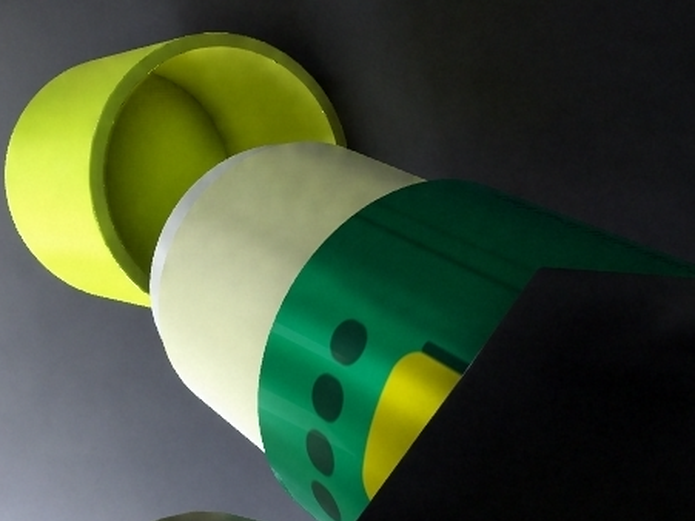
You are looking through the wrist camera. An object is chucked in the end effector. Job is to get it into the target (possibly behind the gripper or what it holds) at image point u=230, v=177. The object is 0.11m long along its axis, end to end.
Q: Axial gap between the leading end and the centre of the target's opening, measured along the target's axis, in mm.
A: 13.4 mm
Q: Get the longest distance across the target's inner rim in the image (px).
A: 260 px
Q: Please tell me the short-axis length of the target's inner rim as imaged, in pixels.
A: 234 px
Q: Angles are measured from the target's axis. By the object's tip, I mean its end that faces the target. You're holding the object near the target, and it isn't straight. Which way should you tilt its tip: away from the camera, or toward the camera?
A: away
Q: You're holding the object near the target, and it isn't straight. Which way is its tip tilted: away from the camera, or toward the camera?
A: toward
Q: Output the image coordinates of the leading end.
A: (268, 267)
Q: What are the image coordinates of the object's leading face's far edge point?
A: (372, 268)
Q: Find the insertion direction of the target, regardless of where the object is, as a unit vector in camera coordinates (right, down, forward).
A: [-0.62, -0.05, 0.78]
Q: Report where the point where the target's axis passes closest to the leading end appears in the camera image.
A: (293, 176)
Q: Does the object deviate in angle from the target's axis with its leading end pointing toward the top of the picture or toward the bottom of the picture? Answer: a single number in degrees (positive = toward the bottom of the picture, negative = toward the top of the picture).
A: -14
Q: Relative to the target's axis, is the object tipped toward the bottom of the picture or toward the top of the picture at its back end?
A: Down
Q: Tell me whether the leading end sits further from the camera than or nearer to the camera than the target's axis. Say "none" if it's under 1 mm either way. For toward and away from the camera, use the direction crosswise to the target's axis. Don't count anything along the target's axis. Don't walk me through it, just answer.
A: Nearer
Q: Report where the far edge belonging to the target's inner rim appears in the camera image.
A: (341, 186)
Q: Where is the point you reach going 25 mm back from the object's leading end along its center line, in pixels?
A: (421, 358)
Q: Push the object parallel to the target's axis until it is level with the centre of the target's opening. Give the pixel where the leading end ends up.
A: (207, 260)
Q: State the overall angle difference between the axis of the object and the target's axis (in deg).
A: 14°
